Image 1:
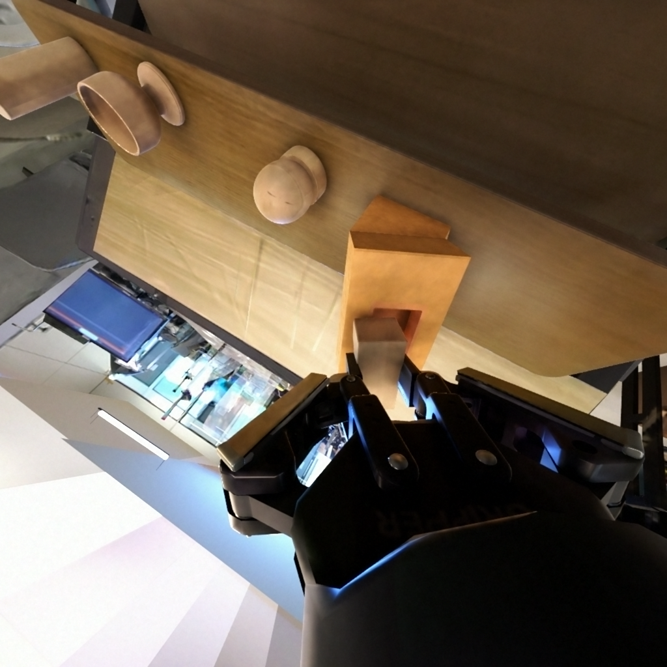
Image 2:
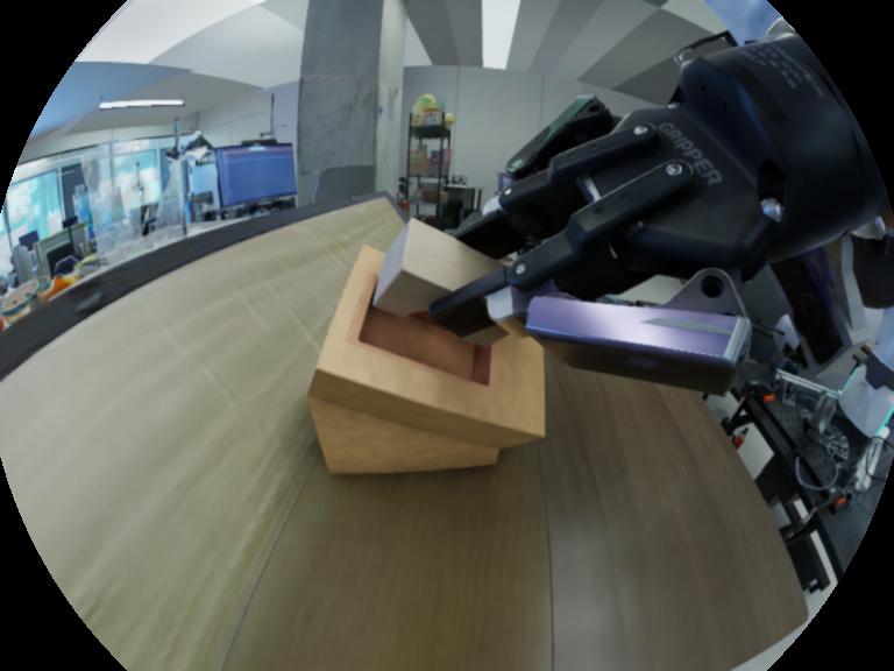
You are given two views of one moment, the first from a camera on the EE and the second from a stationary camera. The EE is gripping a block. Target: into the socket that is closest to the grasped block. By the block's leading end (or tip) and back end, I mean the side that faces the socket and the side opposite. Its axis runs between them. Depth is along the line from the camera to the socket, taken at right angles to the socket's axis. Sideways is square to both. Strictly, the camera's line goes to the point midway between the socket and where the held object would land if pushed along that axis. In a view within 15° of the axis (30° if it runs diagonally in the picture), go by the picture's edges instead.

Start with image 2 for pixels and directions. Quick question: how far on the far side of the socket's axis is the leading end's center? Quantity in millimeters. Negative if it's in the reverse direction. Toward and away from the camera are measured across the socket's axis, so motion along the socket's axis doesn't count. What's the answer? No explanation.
10.4
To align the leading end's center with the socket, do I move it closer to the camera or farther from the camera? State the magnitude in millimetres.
10.4 mm closer
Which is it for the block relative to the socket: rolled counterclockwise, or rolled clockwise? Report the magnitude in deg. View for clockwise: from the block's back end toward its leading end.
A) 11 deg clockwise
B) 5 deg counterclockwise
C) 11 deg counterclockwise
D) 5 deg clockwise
B
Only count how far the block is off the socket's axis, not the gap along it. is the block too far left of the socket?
yes
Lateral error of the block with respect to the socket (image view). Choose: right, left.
Left
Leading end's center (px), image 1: (371, 352)
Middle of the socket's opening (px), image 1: (387, 345)
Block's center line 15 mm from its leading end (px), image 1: (374, 365)
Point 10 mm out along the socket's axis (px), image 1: (390, 354)
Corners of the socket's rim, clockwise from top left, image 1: (373, 307), (422, 310), (399, 375), (359, 374)
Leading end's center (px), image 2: (436, 303)
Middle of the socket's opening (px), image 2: (433, 333)
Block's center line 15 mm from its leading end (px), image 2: (453, 287)
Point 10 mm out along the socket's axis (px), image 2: (443, 324)
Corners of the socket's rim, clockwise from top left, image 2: (377, 279), (492, 328), (489, 387), (357, 340)
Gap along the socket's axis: 5.3 mm
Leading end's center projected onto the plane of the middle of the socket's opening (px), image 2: (431, 308)
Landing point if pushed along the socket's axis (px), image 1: (370, 348)
